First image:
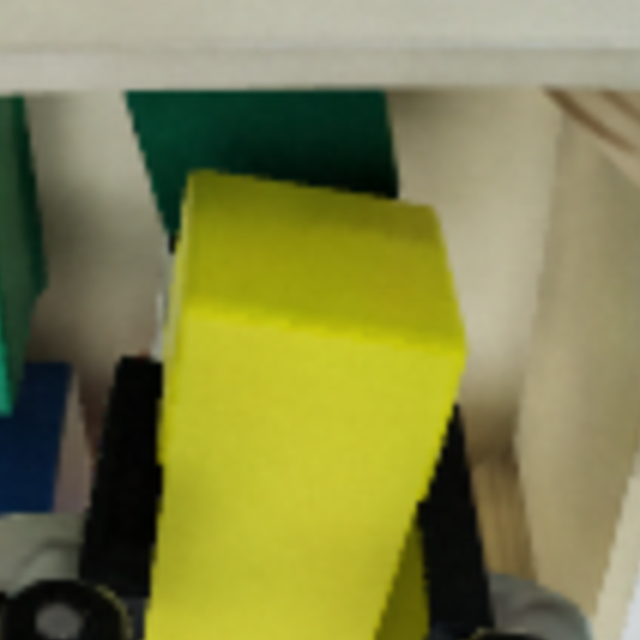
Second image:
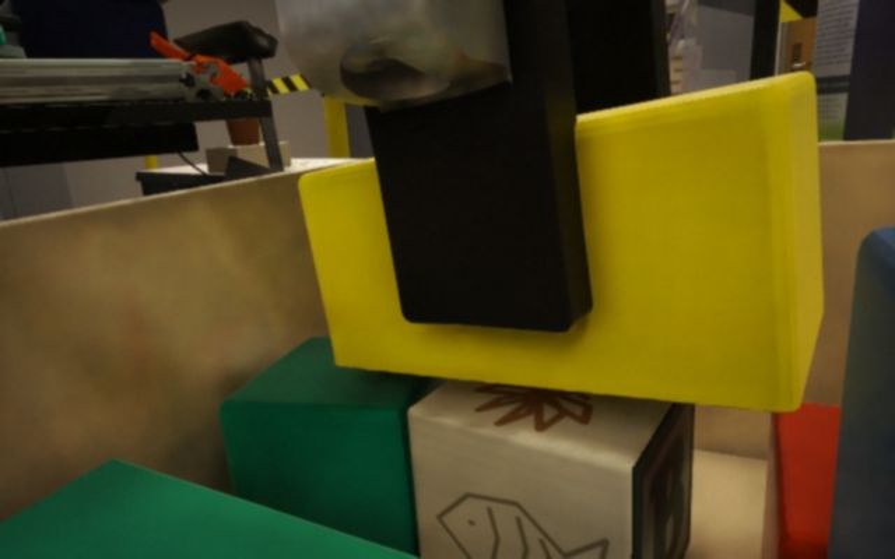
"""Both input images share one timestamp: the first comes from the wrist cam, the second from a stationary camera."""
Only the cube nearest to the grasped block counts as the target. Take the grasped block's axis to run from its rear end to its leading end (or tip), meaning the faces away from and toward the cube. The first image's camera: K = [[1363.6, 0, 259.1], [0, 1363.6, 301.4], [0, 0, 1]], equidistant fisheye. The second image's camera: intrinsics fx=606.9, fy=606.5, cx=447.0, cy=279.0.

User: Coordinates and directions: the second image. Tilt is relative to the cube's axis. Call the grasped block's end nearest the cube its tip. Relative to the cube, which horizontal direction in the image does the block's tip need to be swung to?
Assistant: Left
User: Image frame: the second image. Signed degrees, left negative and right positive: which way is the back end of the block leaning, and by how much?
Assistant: -7°
